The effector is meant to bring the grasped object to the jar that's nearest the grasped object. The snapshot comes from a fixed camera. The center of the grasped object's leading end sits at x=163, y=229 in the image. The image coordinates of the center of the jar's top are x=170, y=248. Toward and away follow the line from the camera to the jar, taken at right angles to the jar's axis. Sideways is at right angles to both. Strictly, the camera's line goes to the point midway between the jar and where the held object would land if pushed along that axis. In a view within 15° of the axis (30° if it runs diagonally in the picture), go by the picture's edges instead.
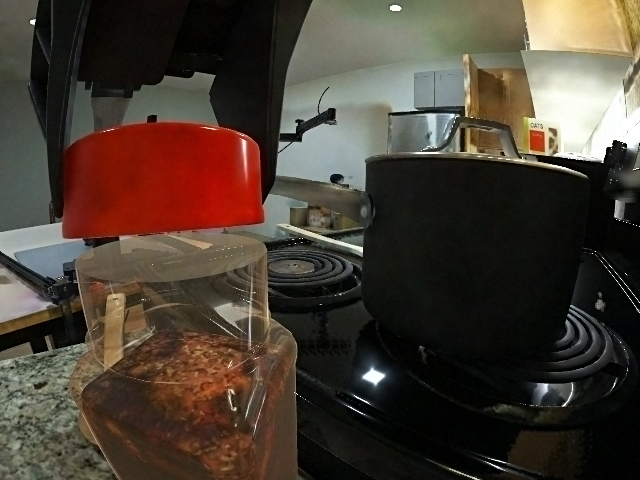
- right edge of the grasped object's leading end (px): x=260, y=222
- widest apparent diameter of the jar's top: 194 px
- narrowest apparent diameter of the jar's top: 47 px
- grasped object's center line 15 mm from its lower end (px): x=161, y=175
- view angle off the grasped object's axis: 89°
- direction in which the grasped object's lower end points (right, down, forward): [0.05, 0.99, 0.09]
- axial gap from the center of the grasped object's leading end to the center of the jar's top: 4 mm
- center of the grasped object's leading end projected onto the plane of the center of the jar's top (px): x=164, y=243
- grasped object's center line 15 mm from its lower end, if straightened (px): x=162, y=174
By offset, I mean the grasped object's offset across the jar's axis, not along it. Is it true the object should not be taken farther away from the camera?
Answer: Yes
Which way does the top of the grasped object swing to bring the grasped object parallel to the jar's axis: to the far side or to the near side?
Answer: near side
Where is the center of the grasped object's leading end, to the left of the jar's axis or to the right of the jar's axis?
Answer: left
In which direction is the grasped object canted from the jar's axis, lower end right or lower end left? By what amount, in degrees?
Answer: 1° right
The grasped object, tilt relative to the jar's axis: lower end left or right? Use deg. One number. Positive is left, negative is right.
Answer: -1
